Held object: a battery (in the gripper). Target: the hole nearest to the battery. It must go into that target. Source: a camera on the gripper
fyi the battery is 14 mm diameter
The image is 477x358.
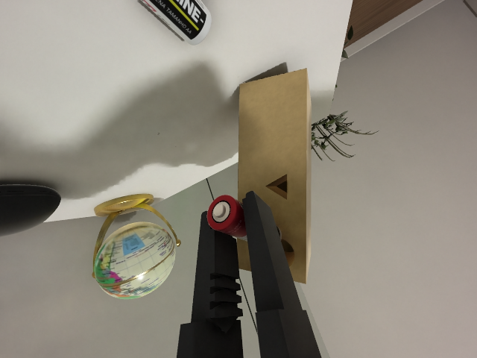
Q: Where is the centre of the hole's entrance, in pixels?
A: (278, 253)

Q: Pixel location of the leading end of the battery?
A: (270, 236)

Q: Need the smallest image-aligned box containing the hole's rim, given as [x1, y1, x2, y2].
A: [264, 238, 294, 269]

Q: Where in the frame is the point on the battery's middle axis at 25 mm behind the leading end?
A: (250, 226)

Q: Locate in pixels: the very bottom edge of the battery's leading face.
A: (268, 248)

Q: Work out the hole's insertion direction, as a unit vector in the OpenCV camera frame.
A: [0.42, 0.04, 0.91]

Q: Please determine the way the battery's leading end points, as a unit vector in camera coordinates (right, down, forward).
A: [0.52, 0.43, 0.74]

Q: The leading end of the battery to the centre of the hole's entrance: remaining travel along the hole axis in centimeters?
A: 0.53 cm

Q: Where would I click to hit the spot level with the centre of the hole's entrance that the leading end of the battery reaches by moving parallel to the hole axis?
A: (272, 234)

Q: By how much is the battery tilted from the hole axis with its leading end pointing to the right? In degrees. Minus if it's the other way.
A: 9

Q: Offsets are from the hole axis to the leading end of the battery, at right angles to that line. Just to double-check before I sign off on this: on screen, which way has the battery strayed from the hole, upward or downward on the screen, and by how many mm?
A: Upward, 11.1 mm

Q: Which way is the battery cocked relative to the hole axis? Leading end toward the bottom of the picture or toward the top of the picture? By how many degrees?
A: down, 23 deg

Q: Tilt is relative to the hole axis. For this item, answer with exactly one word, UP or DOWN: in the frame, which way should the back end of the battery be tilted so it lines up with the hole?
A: DOWN

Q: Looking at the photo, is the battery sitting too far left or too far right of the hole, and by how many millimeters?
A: Too far left, 3.6 mm

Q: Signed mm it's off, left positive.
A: 3.6 mm
